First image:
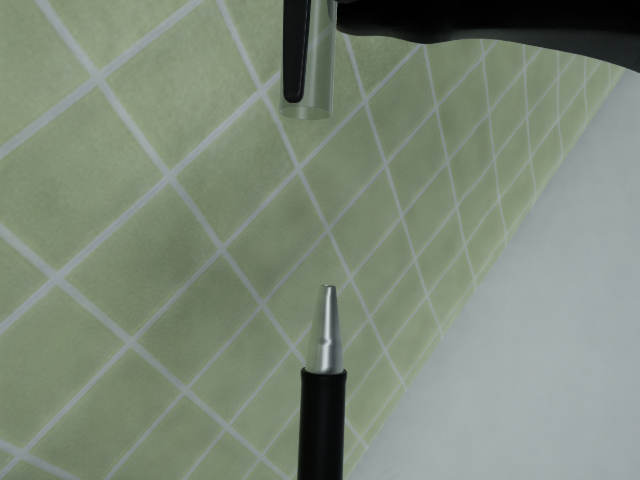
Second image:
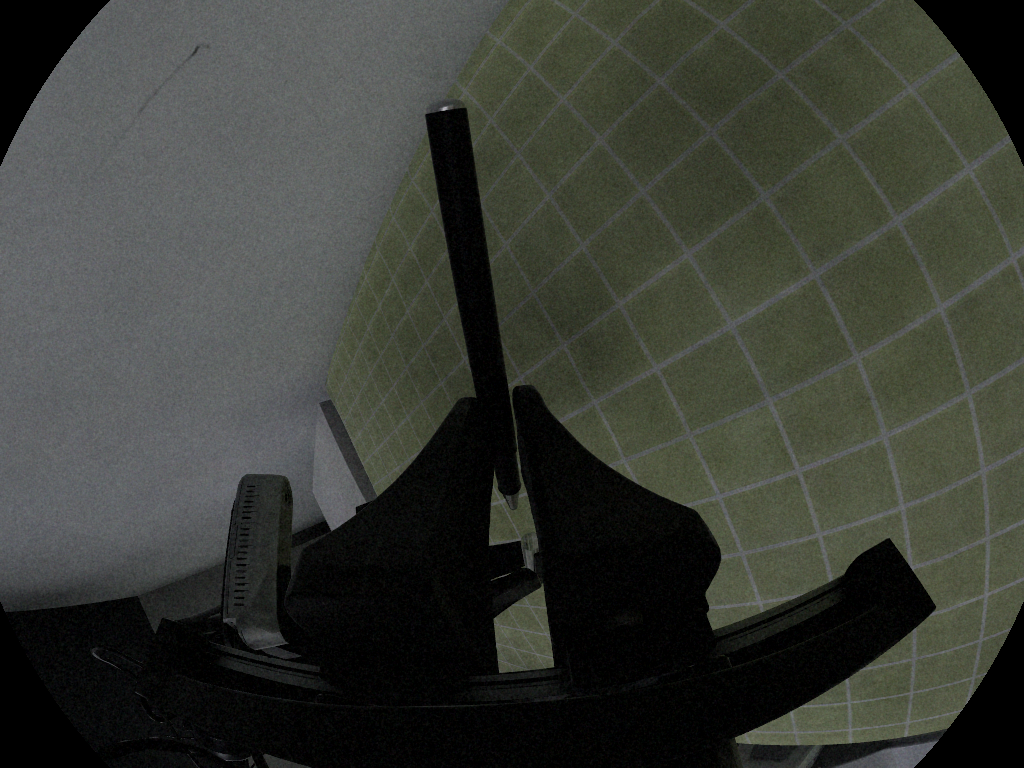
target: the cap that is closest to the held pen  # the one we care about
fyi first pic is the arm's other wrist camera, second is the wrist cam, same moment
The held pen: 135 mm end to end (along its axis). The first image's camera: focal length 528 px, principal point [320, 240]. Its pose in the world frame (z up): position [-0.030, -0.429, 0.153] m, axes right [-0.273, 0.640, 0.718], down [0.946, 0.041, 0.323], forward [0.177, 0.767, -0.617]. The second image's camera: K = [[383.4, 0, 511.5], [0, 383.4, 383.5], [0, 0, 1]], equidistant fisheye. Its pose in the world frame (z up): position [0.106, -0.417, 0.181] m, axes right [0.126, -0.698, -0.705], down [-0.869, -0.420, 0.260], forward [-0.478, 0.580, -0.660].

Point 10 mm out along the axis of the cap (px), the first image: [302, 168]
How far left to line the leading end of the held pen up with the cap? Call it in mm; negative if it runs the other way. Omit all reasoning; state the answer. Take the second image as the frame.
-5
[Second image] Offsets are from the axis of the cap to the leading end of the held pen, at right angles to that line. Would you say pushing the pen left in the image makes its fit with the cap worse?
Yes
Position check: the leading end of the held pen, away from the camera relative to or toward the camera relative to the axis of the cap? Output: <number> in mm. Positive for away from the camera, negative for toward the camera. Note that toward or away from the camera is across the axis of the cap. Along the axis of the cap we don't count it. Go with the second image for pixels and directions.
1
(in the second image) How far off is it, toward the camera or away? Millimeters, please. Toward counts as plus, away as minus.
-1 mm
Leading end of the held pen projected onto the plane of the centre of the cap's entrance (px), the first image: [334, 116]
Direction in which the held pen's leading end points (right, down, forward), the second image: [0.10, 0.75, 0.66]
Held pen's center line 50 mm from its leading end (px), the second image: [497, 421]
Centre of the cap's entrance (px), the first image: [305, 113]
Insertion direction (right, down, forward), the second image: [0.09, 0.75, 0.65]
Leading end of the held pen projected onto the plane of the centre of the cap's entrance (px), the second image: [519, 540]
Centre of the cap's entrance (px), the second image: [531, 541]
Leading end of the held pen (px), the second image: [513, 507]
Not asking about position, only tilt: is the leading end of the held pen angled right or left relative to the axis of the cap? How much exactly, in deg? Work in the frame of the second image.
0 degrees
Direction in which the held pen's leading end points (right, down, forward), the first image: [0.04, -1.00, 0.02]
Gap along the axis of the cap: 31 mm
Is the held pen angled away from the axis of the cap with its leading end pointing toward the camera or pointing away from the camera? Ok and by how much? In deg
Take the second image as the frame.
0 degrees
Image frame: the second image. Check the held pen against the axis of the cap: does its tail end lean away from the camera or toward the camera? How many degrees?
0 degrees
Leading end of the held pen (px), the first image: [327, 285]
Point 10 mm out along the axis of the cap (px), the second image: [530, 531]
